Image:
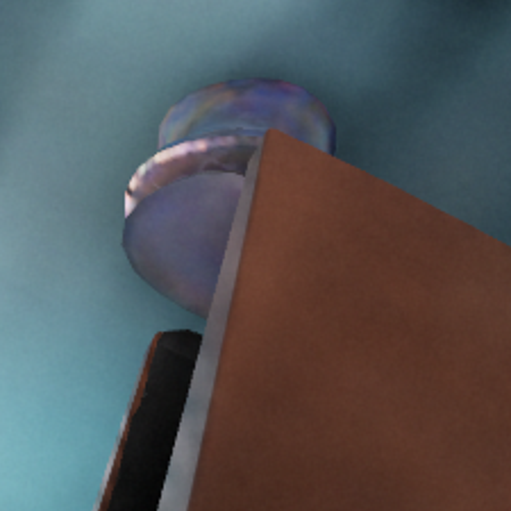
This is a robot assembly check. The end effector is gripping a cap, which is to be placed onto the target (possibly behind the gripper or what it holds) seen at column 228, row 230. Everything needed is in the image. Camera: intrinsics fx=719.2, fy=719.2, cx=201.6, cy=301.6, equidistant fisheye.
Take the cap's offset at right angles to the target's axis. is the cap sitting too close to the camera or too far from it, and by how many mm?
too close to the camera, 0.7 mm
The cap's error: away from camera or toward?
Toward the camera.
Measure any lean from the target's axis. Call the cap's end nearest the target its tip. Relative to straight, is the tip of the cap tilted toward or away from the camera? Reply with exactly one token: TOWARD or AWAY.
TOWARD
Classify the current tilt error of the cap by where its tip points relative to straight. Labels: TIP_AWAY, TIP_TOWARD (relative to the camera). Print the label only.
TIP_TOWARD
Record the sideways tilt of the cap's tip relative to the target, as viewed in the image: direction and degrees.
Right, 4°
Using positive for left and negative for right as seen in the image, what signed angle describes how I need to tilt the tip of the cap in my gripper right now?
4°
